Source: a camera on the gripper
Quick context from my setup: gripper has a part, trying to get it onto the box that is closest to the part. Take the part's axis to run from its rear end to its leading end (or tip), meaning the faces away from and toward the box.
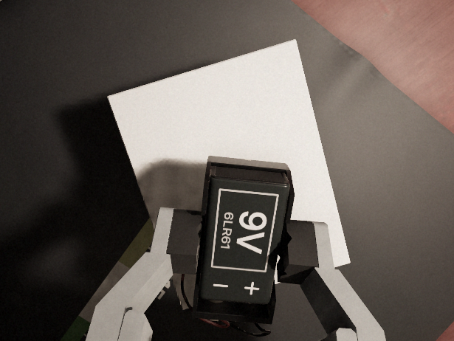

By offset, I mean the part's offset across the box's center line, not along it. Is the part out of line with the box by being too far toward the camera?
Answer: No
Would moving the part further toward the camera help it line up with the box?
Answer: Yes
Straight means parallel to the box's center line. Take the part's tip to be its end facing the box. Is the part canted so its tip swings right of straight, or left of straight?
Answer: Right
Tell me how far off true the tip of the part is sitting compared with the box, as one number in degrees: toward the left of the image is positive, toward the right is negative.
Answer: -2°
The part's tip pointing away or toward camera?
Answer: toward
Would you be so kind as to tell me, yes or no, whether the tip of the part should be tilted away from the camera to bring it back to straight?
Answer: Yes
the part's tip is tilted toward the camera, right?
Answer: yes
